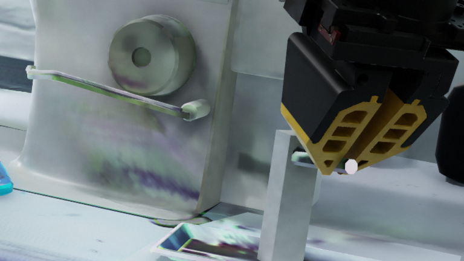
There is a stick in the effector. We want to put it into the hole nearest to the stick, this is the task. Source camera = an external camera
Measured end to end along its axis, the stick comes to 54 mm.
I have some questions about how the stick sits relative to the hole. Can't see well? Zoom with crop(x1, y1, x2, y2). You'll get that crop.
crop(250, 100, 350, 200)
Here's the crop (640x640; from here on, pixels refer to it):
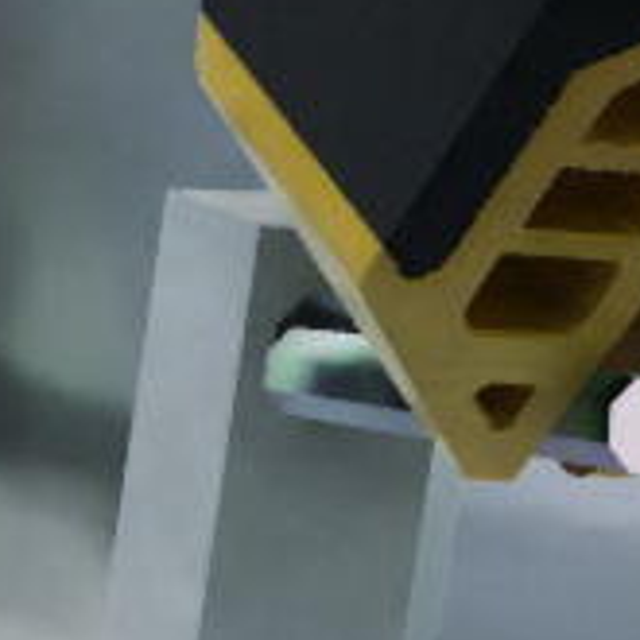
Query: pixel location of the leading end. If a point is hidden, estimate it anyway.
(303, 371)
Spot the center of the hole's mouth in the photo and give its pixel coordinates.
(320, 349)
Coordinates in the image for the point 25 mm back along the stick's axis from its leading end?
(454, 395)
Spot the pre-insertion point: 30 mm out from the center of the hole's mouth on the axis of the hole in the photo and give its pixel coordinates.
(529, 434)
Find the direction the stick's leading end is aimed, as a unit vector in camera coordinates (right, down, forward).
[-0.44, -0.05, 0.90]
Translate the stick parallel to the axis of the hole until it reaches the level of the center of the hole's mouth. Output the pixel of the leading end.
(277, 360)
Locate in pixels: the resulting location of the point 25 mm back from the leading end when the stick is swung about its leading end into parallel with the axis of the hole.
(476, 444)
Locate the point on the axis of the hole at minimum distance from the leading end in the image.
(347, 360)
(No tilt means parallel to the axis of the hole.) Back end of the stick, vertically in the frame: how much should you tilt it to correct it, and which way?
7°, down
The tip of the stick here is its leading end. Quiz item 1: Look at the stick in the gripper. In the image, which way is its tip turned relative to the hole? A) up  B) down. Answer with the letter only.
B
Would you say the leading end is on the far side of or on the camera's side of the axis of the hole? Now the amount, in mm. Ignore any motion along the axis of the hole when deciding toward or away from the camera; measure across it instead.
4.0 mm to the camera's side
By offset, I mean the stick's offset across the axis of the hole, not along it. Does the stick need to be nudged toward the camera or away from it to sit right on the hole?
Away from it
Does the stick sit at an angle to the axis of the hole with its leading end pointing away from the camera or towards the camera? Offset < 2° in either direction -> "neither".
away
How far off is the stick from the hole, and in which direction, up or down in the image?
2.4 mm down
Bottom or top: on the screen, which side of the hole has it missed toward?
bottom
